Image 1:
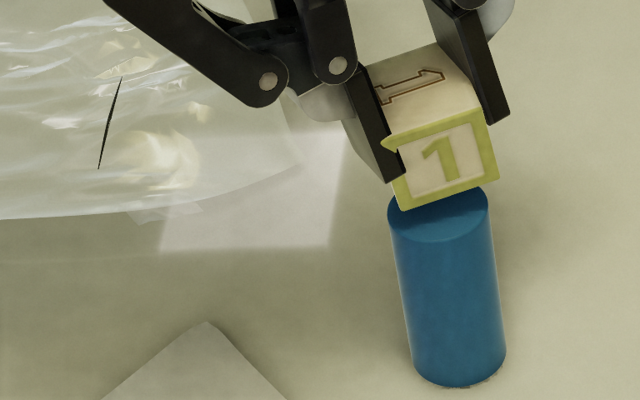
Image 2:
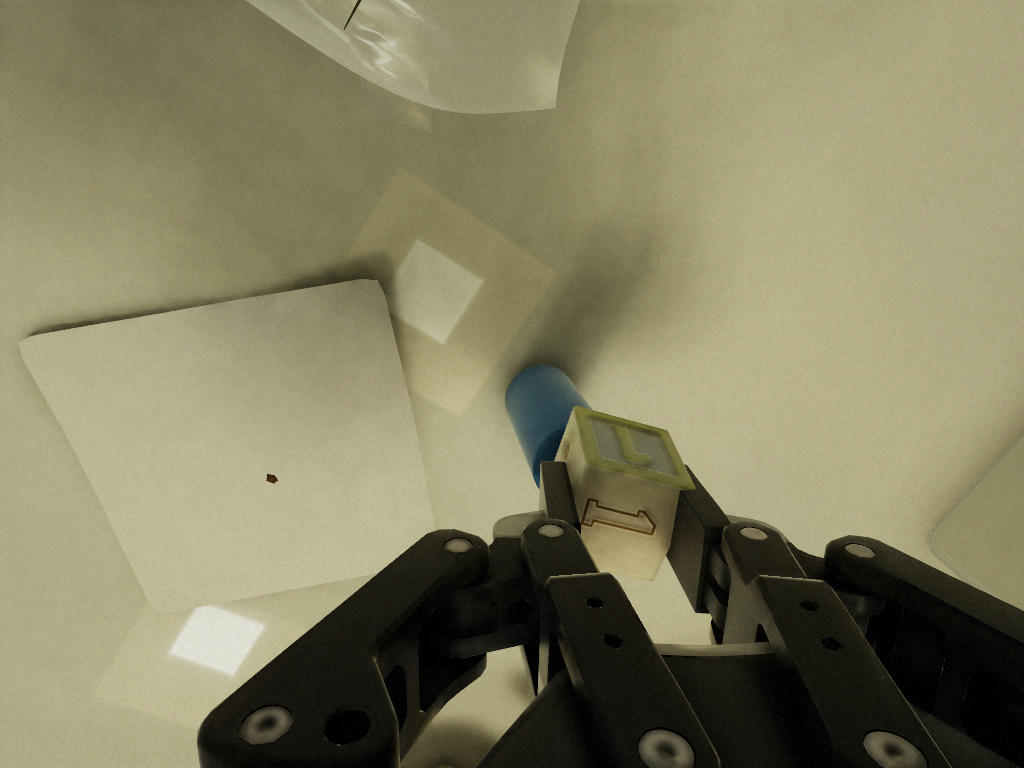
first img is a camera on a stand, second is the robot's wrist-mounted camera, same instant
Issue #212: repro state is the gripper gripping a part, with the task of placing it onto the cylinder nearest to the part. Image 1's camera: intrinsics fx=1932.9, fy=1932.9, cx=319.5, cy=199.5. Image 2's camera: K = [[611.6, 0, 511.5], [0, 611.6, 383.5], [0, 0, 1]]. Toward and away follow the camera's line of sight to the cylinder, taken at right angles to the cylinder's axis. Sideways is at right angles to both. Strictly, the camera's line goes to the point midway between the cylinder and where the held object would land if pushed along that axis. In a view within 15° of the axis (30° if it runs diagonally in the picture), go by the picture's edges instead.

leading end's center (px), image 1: (436, 160)
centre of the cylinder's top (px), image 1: (437, 206)
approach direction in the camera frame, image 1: [0.15, 0.75, 0.64]
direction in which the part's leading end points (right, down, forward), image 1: [0.24, 0.65, 0.72]
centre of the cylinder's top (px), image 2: (577, 465)
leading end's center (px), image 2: (604, 460)
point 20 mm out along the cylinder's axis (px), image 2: (596, 498)
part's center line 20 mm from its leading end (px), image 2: (616, 500)
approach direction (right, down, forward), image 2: [-0.16, -0.34, 0.93]
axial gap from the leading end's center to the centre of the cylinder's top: 10.3 mm
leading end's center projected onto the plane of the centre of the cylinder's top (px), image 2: (594, 445)
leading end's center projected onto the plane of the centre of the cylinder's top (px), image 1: (441, 187)
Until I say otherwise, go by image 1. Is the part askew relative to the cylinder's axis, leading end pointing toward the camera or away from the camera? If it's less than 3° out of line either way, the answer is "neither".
away
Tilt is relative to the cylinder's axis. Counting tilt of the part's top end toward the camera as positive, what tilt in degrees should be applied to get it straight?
-7°
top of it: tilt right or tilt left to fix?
right
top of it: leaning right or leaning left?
left
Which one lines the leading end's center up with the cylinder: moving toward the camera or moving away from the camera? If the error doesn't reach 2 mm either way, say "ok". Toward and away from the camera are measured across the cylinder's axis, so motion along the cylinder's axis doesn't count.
toward
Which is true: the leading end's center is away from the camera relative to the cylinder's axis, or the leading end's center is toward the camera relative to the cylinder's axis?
away
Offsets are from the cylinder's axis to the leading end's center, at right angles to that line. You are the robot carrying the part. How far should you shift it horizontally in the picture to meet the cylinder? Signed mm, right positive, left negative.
-1.9 mm
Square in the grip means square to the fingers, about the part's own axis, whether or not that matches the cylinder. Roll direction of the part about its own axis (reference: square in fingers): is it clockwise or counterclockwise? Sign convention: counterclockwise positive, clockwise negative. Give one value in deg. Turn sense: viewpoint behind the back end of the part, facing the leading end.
-14
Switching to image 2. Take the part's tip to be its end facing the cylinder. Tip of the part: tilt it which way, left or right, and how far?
9° to the left
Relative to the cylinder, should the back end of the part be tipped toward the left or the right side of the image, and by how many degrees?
Toward the right side, 9 degrees
